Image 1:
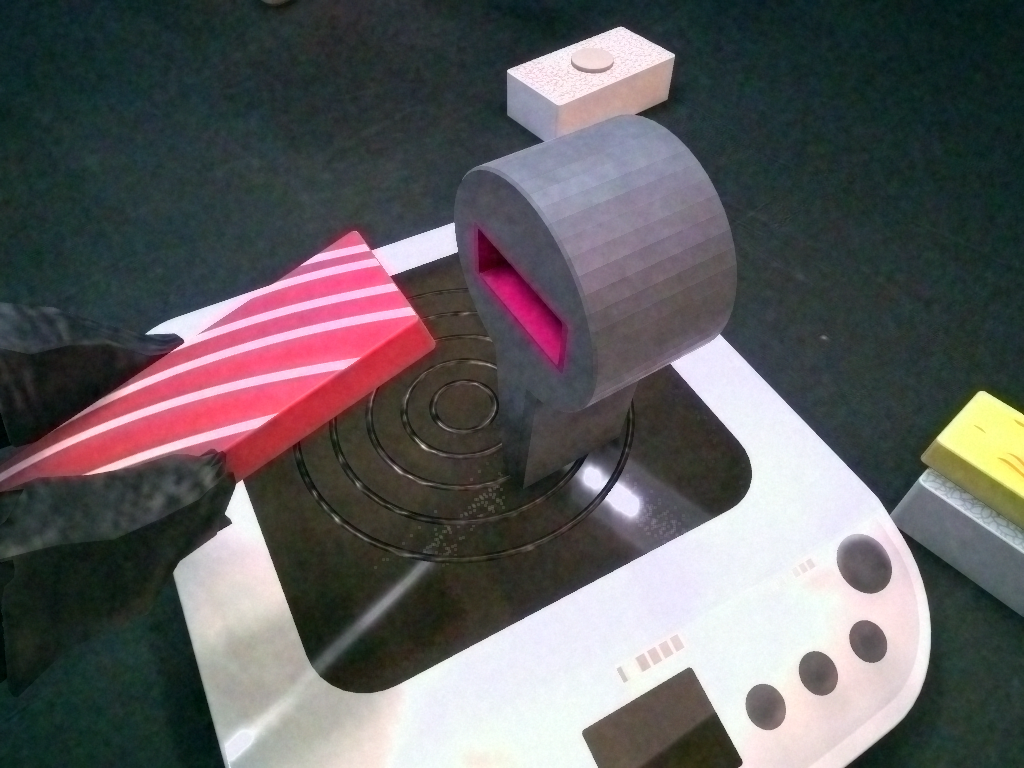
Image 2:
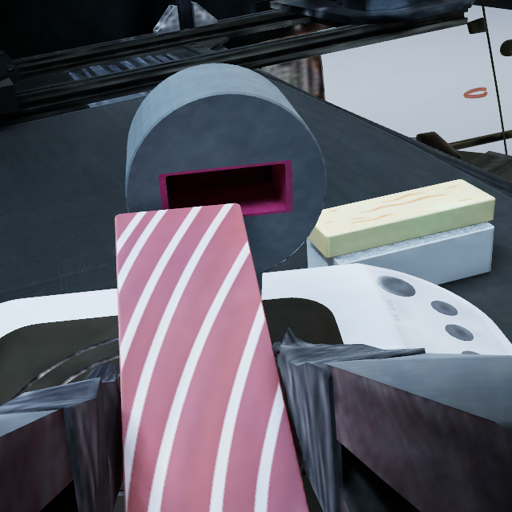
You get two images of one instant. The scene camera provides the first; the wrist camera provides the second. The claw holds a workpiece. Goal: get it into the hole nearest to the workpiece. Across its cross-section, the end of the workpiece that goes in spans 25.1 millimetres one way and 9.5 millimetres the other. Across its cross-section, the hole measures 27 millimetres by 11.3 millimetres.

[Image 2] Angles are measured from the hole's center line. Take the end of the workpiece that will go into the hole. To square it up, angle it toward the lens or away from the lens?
Away from the lens

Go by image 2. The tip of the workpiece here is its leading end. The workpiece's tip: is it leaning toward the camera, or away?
toward

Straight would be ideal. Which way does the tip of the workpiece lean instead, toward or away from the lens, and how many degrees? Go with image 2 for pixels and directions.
Toward the lens, 17°

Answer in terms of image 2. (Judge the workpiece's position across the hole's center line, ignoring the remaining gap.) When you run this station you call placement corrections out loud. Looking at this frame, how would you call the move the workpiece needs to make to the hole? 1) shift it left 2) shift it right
2

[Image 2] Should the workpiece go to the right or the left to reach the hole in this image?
The right

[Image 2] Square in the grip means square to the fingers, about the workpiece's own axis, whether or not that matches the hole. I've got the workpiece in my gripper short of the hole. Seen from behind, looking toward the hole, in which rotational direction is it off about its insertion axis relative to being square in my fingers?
Clockwise

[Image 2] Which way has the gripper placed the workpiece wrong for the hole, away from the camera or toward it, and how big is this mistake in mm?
Toward the camera, 3 mm.
